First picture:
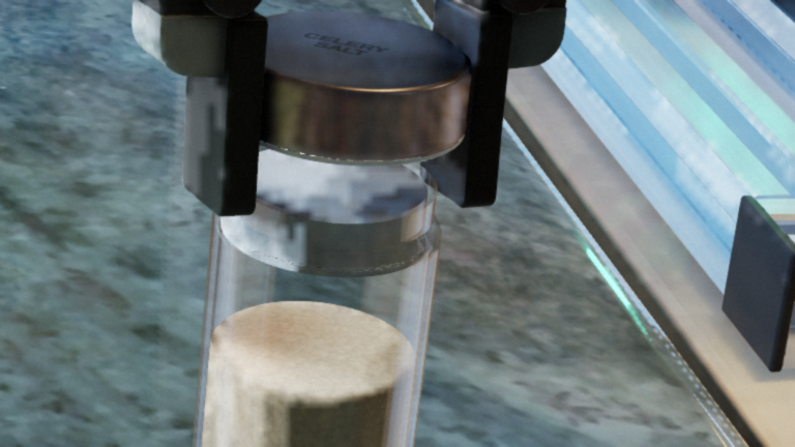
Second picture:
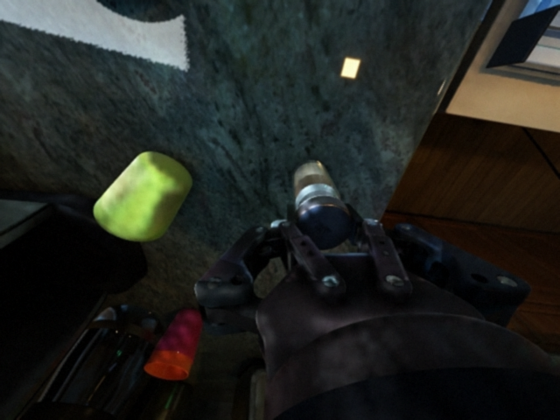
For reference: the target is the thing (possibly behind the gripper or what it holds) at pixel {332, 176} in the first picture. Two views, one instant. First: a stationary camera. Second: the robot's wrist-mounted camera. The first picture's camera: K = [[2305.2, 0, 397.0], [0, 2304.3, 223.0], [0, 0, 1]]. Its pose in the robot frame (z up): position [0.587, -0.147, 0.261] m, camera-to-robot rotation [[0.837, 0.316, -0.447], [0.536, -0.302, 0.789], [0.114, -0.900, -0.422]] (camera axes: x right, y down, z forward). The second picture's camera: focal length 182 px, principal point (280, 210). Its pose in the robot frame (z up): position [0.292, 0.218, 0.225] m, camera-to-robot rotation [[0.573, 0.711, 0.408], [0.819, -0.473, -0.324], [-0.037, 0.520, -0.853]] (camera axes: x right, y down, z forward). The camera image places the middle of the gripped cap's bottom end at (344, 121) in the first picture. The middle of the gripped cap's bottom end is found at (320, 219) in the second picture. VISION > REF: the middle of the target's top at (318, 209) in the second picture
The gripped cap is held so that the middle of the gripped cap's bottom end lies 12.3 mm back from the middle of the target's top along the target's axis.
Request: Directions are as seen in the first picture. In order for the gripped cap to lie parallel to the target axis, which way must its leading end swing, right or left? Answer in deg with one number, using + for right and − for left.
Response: 0
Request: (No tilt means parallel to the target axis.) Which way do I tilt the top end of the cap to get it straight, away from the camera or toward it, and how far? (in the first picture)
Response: Toward the camera, 2 degrees
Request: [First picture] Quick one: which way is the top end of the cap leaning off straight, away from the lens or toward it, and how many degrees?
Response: Away from the lens, 2°
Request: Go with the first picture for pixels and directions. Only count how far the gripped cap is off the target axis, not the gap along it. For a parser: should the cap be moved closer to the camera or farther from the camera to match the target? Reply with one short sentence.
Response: It should be moved farther from the camera.
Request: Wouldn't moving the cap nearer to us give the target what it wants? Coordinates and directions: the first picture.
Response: No
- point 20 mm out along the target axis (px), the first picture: (343, 79)
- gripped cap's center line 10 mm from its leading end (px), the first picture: (349, 71)
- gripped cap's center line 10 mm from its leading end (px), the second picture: (322, 225)
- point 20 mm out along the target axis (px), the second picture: (322, 222)
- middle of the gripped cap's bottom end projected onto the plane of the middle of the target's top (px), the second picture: (318, 211)
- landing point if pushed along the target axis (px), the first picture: (337, 181)
